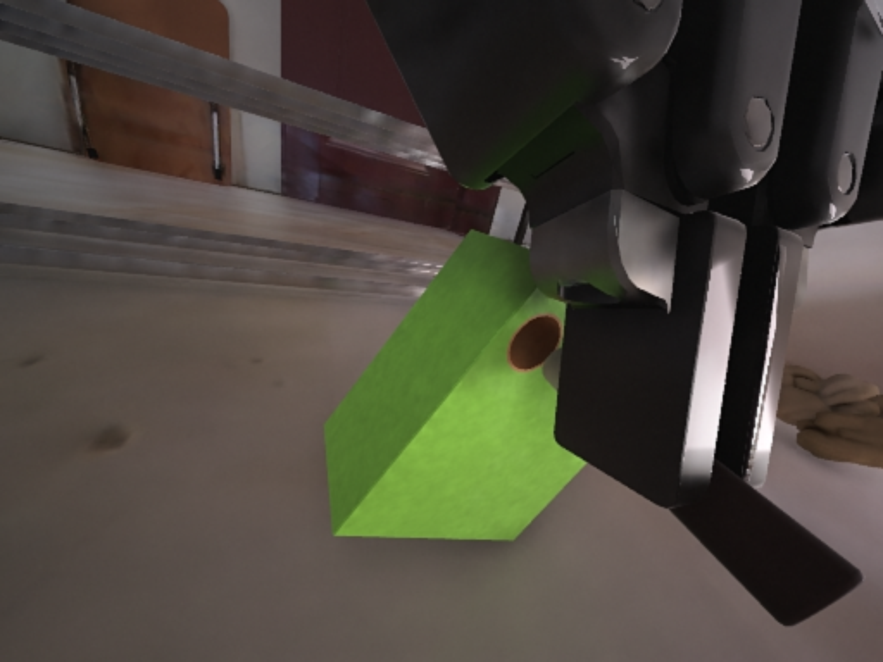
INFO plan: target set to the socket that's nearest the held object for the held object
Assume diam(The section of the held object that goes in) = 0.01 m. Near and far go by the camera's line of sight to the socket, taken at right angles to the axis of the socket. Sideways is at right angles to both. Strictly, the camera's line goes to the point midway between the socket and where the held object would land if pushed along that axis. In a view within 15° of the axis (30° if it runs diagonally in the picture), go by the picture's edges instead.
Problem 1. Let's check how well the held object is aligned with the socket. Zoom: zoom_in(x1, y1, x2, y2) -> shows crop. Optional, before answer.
zoom_in(460, 240, 640, 420)
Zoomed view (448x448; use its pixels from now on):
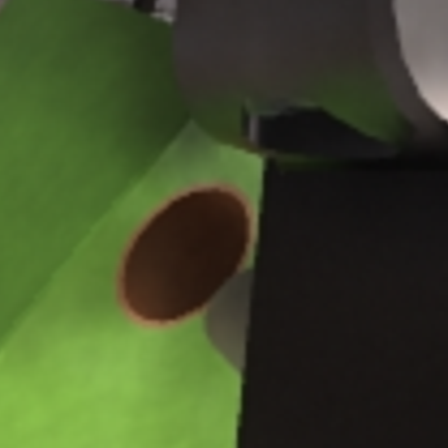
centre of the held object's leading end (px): (247,305)
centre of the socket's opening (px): (187,258)
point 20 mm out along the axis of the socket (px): (357,382)
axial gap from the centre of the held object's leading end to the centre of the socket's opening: 6.8 mm
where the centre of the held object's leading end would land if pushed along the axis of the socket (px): (199,270)

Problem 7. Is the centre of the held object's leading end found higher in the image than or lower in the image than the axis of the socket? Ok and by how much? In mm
0.2 mm lower

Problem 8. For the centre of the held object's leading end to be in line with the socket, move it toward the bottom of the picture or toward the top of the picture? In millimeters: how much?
0.2 mm up

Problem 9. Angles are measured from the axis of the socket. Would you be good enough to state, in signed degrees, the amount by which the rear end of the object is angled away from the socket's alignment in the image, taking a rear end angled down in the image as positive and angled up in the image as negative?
+5°

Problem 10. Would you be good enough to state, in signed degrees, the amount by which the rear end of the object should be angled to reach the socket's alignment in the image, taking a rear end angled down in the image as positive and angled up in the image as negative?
-5°

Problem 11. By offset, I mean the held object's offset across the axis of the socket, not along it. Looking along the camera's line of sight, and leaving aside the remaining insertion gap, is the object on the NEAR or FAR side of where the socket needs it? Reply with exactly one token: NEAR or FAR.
FAR

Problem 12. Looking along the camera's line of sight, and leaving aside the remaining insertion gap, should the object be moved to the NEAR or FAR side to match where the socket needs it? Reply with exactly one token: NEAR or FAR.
NEAR
